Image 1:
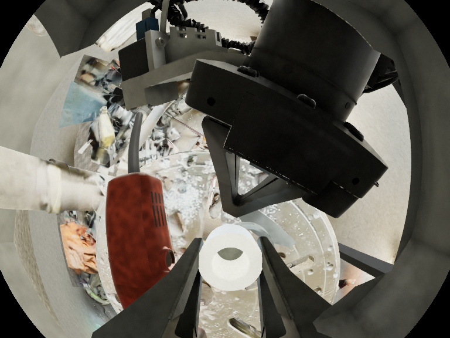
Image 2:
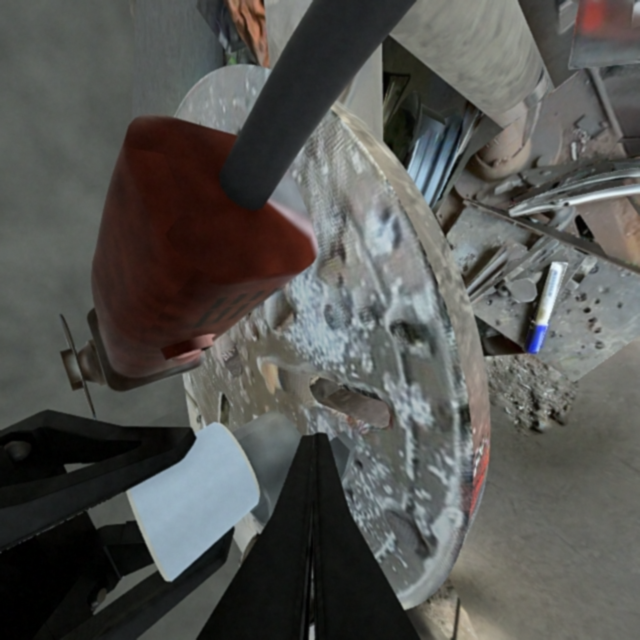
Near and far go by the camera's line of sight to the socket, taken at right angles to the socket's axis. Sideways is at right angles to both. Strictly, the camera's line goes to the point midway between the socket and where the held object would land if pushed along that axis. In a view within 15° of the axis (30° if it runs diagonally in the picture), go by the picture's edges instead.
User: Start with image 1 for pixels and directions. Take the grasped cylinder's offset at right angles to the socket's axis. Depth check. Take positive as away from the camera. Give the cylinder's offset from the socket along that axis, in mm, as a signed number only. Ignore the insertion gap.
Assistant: -4.3

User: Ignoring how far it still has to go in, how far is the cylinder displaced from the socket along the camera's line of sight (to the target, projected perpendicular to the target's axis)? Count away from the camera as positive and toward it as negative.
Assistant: -4.3 mm

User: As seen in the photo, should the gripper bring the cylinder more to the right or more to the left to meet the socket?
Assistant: It should bring it more to the right.

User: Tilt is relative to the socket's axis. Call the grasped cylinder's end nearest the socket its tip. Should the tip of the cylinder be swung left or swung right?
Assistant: It should be swung right.

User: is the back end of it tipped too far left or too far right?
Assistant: right
